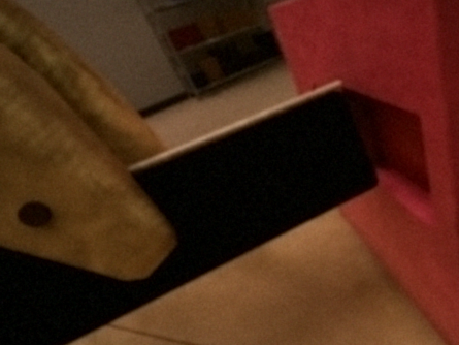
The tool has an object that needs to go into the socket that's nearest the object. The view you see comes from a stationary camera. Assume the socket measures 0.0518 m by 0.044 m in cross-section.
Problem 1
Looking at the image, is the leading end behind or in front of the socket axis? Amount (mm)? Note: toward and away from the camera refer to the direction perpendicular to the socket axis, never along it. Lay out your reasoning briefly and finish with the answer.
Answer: Leading end at (343, 135), socket at (384, 151)
Gap along the axis ≈ 7.4 mm
Pushed straight in, it lands at (358, 128)
Its miss has a component of 13.0 px away from the viewer
Scale that way ≈ 0.91 px/mm
Offset = 13.0 / 0.91 = 14.3 mm
Final answer: behind, 14.3 mm
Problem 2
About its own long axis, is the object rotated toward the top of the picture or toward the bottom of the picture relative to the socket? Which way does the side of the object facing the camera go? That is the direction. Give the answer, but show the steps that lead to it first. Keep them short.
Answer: Across its leading end, its midline runs from (325, 91) to (361, 176)
Matched to the socket, that would run from (330, 91) to (354, 172)
So it's rolled about 21° toward the top of the picture
Final answer: up
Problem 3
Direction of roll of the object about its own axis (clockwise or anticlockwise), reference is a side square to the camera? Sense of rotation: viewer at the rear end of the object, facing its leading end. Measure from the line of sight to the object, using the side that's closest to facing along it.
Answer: clockwise
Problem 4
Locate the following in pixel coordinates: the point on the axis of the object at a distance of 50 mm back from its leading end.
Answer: (230, 187)
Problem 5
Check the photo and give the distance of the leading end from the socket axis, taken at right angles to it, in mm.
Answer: 19.2 mm
